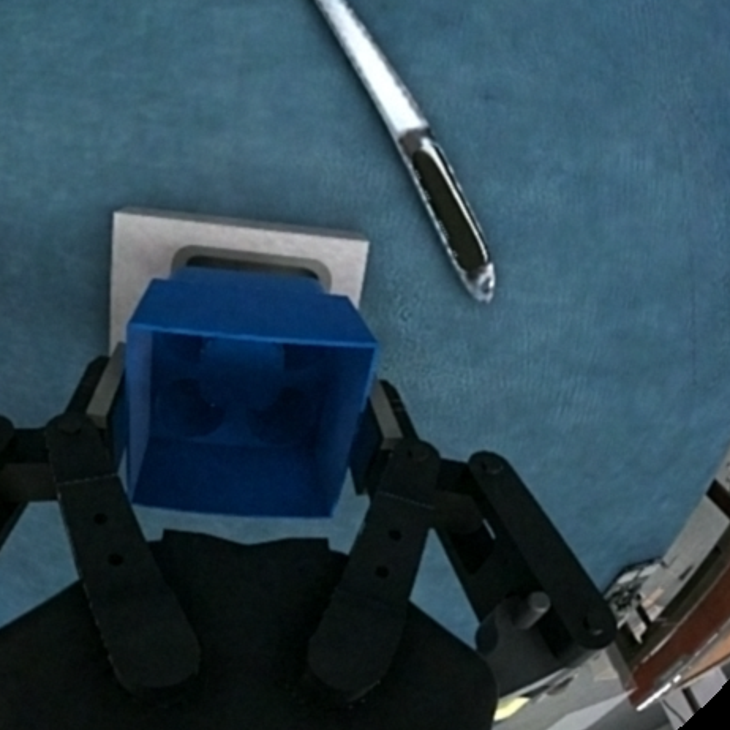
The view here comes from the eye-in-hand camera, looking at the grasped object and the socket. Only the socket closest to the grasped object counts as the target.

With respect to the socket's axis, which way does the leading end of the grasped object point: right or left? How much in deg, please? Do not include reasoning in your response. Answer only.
Left, 6°
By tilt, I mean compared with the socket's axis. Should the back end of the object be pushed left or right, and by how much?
Left, 6°
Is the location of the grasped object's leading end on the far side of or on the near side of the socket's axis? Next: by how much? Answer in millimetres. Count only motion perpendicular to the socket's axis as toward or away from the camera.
Near side, 5.3 mm
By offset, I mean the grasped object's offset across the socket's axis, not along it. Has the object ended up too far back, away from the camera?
No
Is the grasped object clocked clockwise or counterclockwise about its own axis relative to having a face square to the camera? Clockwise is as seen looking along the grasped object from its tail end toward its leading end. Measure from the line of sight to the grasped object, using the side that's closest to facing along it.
Clockwise
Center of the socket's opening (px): (244, 327)
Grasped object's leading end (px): (240, 346)
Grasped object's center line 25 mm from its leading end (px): (241, 379)
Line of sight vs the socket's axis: 23°
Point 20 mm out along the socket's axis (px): (240, 346)
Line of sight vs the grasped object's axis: 26°
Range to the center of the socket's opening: 20.8 cm
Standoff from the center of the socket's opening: 30.8 mm
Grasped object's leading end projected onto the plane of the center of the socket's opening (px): (246, 316)
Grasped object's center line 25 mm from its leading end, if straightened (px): (233, 378)
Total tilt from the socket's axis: 6°
